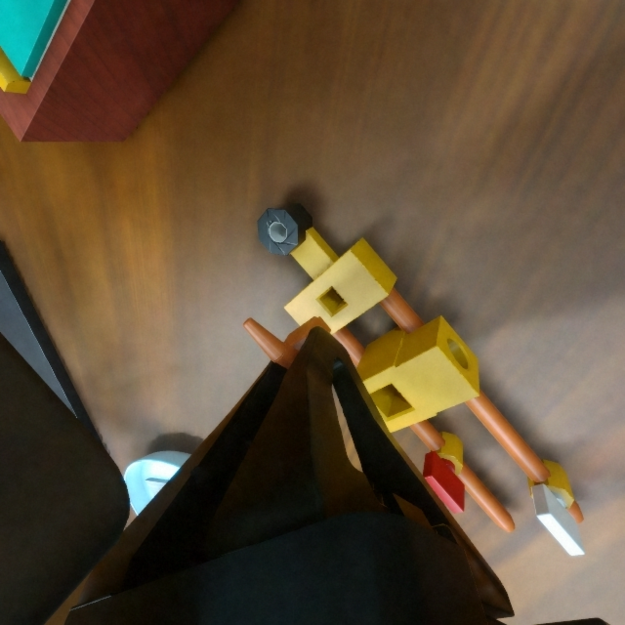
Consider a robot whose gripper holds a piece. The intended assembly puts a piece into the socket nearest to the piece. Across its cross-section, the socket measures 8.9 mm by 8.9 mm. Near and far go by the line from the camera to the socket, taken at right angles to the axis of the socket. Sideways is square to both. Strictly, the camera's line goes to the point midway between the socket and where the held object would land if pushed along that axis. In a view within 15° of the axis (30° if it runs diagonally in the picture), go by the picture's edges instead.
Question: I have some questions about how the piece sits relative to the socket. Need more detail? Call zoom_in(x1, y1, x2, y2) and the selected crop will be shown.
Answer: zoom_in(250, 260, 360, 370)
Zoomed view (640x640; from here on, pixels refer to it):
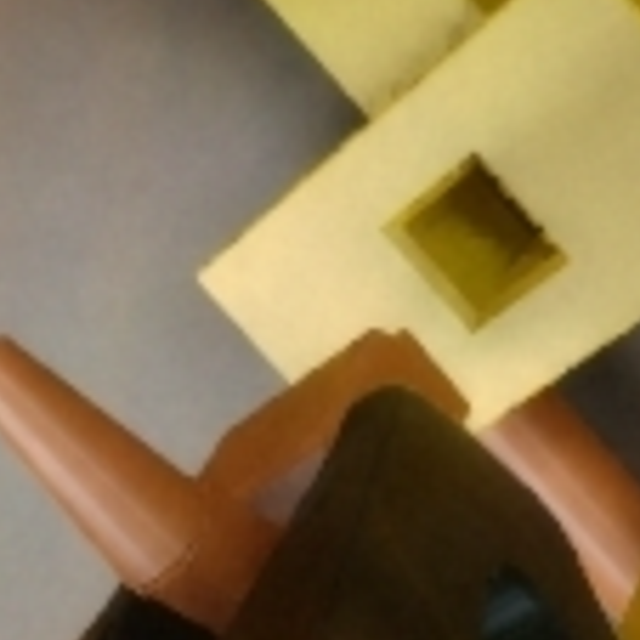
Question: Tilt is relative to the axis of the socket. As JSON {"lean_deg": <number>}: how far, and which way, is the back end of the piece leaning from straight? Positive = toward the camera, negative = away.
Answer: {"lean_deg": 9}
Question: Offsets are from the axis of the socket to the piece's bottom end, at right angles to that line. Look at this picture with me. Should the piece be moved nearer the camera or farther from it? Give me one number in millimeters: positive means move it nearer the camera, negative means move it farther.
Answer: +8.9 mm
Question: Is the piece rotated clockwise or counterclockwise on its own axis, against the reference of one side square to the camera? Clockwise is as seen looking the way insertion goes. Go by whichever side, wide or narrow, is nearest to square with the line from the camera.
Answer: Clockwise
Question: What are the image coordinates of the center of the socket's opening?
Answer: (473, 244)
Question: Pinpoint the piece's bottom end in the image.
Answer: (405, 378)
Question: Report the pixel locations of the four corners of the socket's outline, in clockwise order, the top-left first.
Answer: (389, 230), (475, 160), (561, 258), (472, 324)
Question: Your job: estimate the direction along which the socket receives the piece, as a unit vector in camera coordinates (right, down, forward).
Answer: [0.39, -0.43, 0.82]
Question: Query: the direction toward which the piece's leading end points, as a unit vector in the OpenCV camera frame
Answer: [0.21, -0.38, 0.90]
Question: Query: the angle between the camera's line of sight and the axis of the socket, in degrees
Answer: 32°
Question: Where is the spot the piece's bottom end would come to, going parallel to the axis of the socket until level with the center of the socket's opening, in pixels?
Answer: (436, 340)
